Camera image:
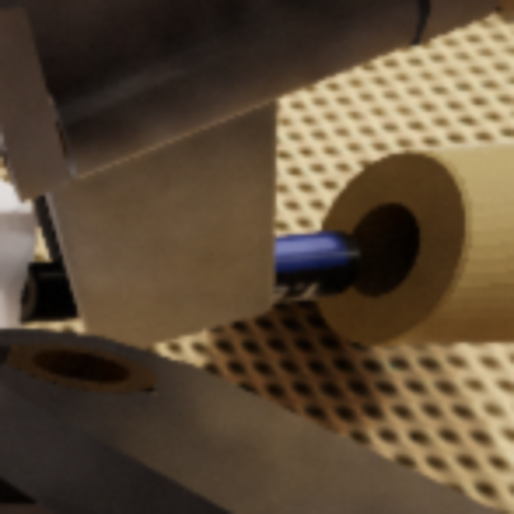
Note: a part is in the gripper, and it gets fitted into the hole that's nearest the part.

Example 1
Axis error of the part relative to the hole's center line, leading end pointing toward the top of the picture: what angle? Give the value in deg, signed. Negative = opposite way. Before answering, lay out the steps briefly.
Leading end at (336, 263)
30 mm back along its center line: (114, 285)
If it were straight, that would be at (107, 274)
The difference has a component of 11.2 px toward the bottom of the picture
At about 6.08 px/mm, that's 11.2 / 6.08 = 1.8 mm
Its back end leans asin(1.8 / 30) = 3° that way, so its leading end points toward the top of the picture
Final answer: 3
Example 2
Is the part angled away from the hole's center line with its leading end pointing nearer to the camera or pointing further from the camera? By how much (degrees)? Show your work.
Leading end at (336, 263)
30 mm back along its center line: (114, 285)
If it were straight, that would be at (107, 274)
The difference has a component of 6.8 px nearer to the camera
At about 2.88 px/mm, that's 6.8 / 2.88 = 2.4 mm
Its back end leans asin(2.4 / 30) = 5° that way, so its leading end points further from the camera
Final answer: Further, 5°
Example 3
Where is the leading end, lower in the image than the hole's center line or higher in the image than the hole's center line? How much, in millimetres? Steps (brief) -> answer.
Leading end at (336, 263), hole at (380, 250)
Gap along the axis ≈ 4.1 mm
Pushed straight in, it lands at (370, 261)
Its miss has a component of 11.1 px toward the bottom of the picture
Scale that way ≈ 6.67 px/mm
Offset = 11.1 / 6.67 = 1.7 mm
Final answer: Lower, 1.7 mm
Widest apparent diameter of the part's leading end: 69 px
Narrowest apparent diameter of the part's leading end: 55 px
